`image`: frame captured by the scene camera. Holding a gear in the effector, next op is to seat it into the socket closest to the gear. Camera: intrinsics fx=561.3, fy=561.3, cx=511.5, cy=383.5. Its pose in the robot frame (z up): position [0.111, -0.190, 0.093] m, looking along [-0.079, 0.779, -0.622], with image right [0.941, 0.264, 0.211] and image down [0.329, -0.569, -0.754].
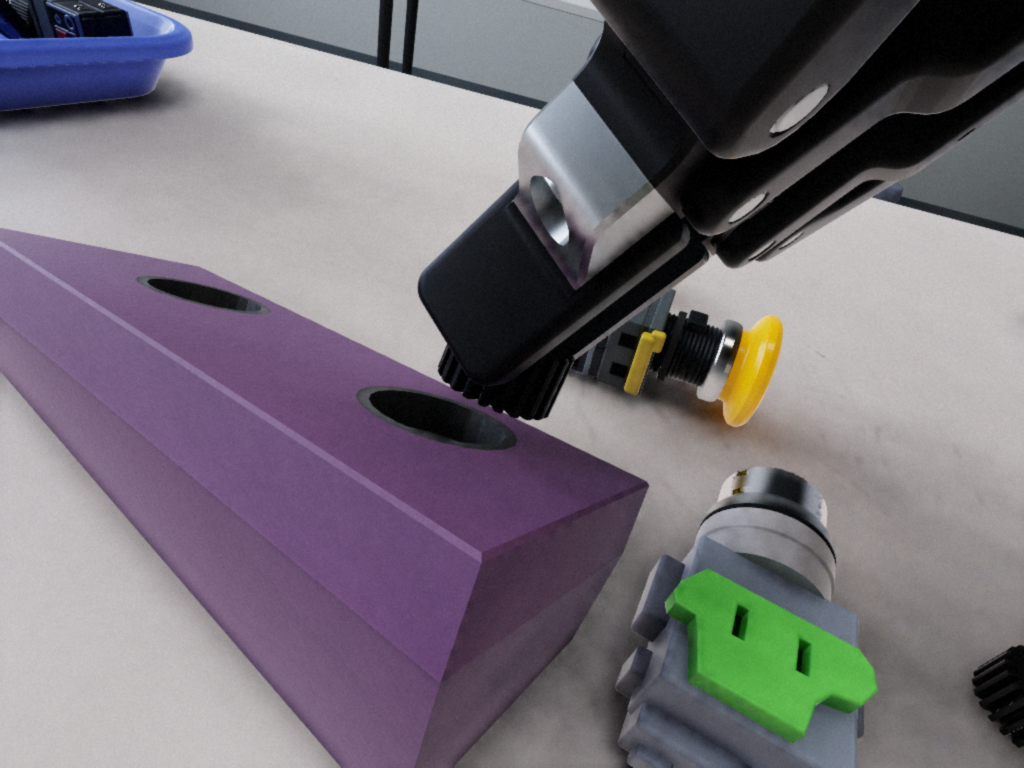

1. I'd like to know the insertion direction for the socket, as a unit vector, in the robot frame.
[0.00, -0.48, -0.88]
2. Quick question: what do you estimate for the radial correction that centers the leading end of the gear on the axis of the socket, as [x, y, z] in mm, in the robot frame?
[-7.4, -3.6, 2.0]
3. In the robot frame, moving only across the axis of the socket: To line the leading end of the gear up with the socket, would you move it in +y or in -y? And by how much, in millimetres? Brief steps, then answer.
Move right ≈ -7.9 mm, along [0.99, 0.13, -0.07]
Move away from the camera ≈ -3.0 mm, along [-0.15, 0.87, -0.48]
y: -7.9 × 0.13 + -3.0 × 0.87 = -3.6 mm
Final answer: -y, 3.6 mm
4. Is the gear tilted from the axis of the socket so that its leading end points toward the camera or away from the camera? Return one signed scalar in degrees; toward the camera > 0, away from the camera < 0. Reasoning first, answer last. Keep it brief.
If it were straight, the gear would be seen about 79° from end-on
It's seen about 74° from end-on
Its tail end leans 79 - 74 = 5° toward the camera, so its leading end points away from the camera
Final answer: -5
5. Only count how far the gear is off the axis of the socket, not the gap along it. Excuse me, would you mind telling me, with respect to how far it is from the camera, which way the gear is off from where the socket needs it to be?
Too far from the camera
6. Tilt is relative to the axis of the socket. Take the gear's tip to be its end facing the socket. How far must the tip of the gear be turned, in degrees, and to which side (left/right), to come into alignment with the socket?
5 degrees, right
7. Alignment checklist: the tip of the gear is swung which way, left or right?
left
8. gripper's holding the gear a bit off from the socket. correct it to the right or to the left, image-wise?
to the left
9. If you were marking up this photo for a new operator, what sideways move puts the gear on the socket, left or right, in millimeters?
Left, 7.9 mm
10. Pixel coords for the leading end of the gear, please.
[493, 391]
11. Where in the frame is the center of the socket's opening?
[438, 415]
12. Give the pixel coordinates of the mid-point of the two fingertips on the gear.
[488, 337]
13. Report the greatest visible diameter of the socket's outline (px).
142 px
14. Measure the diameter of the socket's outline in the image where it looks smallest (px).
37 px
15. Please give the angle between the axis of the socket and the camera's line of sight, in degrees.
75 deg
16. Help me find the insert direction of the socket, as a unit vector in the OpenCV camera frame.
[-0.31, 0.93, 0.17]
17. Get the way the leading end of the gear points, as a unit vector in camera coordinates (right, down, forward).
[-0.39, 0.89, 0.25]
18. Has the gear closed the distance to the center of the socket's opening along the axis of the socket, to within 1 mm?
No
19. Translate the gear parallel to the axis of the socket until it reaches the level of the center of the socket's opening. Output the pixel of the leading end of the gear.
[482, 424]
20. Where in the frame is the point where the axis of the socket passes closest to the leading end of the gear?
[449, 381]
